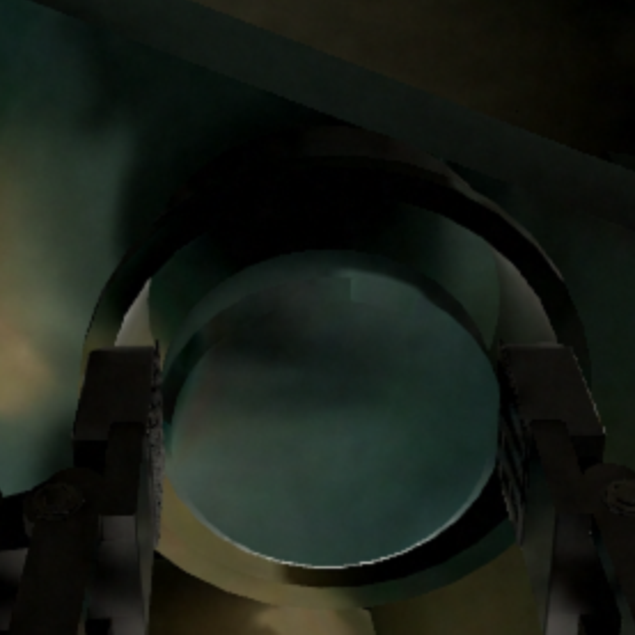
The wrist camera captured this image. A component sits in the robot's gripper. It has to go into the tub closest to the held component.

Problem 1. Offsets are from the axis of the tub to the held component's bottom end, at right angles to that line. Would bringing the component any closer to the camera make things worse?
Yes
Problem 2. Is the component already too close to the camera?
Yes
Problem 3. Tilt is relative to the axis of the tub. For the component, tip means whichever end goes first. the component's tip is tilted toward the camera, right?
yes
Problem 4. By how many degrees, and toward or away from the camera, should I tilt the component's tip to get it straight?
2 degrees, away from the camera.
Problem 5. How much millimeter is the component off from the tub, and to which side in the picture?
1.1 mm to the left
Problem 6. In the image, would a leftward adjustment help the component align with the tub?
No
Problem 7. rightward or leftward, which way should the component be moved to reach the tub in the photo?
rightward
